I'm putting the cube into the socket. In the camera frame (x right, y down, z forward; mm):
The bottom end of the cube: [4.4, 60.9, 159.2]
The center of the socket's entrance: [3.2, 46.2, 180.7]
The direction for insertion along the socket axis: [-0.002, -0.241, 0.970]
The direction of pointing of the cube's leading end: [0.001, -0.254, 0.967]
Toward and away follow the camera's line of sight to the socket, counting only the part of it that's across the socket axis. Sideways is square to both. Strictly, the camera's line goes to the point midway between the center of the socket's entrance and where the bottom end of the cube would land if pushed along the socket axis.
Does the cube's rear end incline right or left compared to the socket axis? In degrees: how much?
0°
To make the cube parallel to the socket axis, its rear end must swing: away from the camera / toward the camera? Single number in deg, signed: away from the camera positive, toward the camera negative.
-1
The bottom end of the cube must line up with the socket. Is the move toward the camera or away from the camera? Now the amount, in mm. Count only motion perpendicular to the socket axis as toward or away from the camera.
Toward, 9.2 mm
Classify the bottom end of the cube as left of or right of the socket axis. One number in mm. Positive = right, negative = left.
0.7
